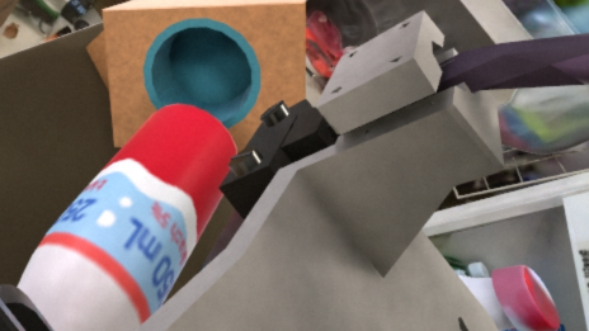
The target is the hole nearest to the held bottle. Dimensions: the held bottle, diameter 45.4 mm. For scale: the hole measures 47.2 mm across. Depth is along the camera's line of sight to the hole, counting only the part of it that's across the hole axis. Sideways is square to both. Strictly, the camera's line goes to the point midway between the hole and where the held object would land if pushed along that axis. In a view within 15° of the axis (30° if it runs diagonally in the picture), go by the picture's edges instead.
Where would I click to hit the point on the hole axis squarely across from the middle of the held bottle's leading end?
[195, 82]

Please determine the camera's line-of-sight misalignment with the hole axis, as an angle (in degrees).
18 degrees

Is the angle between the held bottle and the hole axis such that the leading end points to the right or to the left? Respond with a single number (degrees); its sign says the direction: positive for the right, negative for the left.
4

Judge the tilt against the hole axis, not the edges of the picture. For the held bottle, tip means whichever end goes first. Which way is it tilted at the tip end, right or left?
right

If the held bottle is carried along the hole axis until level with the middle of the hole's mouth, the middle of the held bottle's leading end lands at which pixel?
[197, 134]

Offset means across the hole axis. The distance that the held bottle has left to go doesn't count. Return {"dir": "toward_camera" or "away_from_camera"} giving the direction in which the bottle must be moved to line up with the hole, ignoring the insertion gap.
{"dir": "toward_camera"}

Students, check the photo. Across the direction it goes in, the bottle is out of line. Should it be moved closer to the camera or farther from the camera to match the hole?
Closer

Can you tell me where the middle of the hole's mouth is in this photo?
[200, 77]

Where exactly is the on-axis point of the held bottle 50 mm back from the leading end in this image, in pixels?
[138, 218]

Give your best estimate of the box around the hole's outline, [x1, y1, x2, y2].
[151, 27, 251, 125]

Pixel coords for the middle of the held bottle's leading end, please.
[193, 142]

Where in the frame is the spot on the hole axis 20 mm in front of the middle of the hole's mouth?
[191, 88]

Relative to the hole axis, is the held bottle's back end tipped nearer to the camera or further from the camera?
Further

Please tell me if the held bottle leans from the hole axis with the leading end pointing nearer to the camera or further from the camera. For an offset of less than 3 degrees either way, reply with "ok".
Nearer

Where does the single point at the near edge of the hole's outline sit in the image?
[225, 34]

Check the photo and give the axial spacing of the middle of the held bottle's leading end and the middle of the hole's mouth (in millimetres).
9.7 mm

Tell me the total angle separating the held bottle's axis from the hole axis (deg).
21 degrees
